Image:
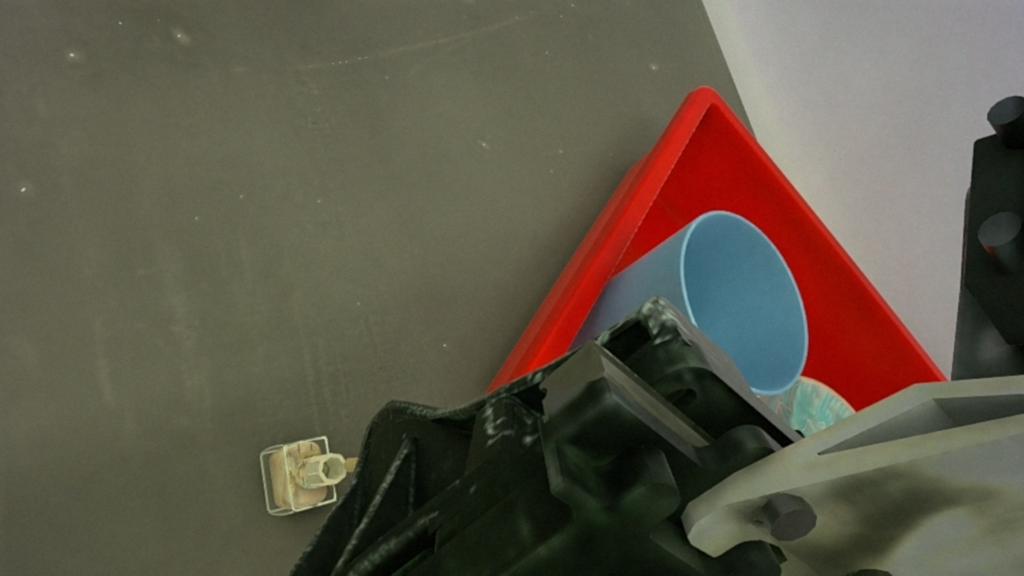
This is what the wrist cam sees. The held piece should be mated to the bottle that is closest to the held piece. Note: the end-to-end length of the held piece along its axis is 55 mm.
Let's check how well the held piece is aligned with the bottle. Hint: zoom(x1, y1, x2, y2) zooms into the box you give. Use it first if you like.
zoom(280, 410, 380, 510)
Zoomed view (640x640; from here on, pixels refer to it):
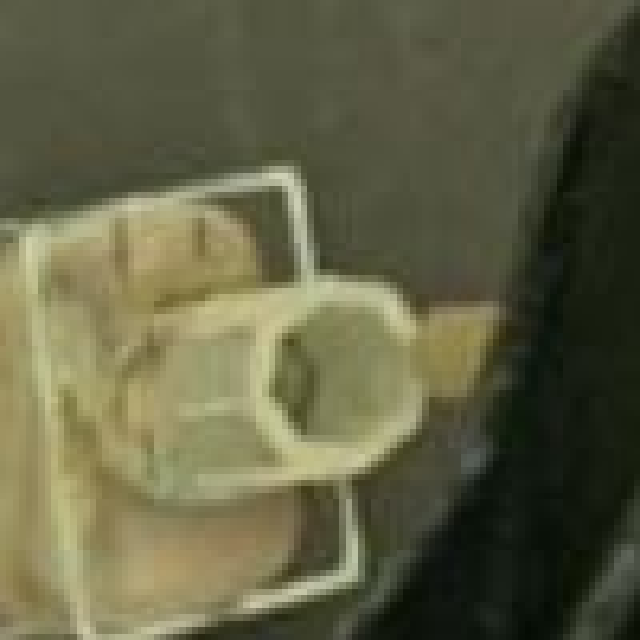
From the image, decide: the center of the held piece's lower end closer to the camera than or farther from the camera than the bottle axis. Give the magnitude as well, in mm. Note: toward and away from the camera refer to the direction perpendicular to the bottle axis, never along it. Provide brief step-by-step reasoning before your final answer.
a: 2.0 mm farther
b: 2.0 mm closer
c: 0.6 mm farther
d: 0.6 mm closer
Leading end at (419, 359), bottle at (339, 374)
Gap along the axis ≈ 18.4 mm
Pushed straight in, it lands at (305, 382)
Its miss has a component of 35.0 px closer to the camera
Scale that way ≈ 17.37 px/mm
Offset = 35.0 / 17.37 = 2.0 mm
Final answer: b
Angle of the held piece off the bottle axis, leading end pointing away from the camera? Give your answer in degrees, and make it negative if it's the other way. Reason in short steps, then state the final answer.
If it were straight, the held piece would be seen about 20° from end-on
It's seen about 27° from end-on
Its rear end leans 27 - 20 = 7° farther from the camera, so its leading end points closer to the camera
Final answer: -7
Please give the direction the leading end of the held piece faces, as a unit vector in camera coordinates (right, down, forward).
[-0.65, 0.30, 0.70]
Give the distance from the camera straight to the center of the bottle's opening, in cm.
24.8 cm
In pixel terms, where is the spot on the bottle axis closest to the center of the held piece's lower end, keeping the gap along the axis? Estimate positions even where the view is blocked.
(455, 351)
